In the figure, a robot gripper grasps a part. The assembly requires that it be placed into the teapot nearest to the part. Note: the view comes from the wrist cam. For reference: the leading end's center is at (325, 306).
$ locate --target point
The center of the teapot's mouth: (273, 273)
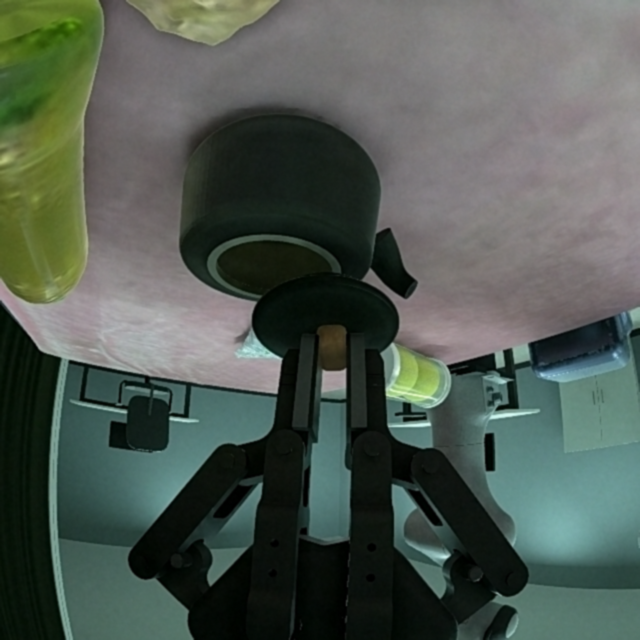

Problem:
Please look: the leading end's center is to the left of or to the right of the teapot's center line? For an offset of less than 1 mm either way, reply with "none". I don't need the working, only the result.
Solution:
right
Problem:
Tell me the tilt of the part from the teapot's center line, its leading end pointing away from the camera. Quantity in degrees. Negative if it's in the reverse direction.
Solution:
17
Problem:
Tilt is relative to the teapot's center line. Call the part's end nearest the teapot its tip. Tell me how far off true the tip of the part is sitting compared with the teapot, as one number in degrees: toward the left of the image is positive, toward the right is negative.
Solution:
-2°
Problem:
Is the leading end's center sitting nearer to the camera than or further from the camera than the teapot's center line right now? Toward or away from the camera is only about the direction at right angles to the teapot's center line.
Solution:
further
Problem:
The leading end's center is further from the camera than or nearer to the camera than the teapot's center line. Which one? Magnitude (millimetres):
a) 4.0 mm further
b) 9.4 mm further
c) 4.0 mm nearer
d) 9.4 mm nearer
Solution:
a
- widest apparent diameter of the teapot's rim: 117 px
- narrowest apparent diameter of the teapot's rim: 56 px
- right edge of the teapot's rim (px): (332, 276)
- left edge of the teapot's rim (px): (216, 271)
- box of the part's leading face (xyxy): [276, 271, 374, 334]
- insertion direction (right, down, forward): [0.02, -0.94, 0.35]
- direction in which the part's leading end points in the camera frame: [0.02, -0.80, 0.61]
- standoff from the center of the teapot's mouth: 12.7 mm
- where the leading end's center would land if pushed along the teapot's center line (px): (326, 280)
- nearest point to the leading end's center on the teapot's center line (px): (271, 300)
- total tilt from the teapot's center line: 17°
